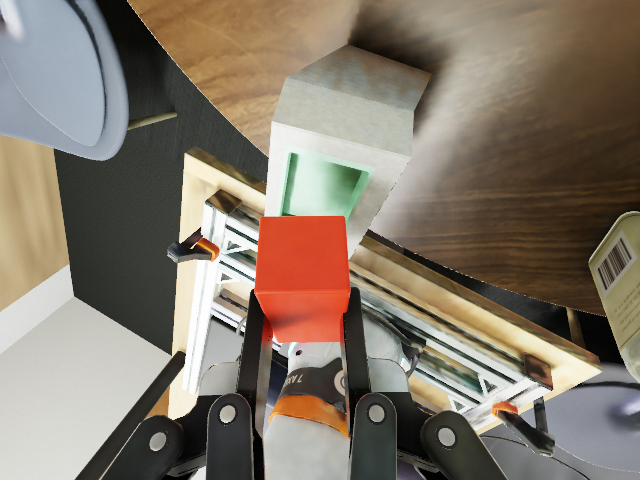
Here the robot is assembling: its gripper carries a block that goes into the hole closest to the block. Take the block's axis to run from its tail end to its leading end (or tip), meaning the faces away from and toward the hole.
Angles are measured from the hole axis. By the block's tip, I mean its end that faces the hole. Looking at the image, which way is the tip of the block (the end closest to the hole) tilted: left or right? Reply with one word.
left
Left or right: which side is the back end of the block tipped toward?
Right
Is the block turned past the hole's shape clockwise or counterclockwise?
counterclockwise
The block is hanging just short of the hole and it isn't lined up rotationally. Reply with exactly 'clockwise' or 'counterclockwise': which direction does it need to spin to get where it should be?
clockwise
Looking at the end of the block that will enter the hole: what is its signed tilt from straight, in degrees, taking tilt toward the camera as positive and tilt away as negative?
-2°
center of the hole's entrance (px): (315, 206)
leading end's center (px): (306, 255)
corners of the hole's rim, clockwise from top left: (288, 151), (370, 171), (334, 245), (276, 231)
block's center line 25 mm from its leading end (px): (305, 314)
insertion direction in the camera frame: [0.16, -0.86, 0.49]
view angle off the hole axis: 56°
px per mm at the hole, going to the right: 2.2
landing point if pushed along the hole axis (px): (316, 206)
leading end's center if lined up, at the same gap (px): (306, 255)
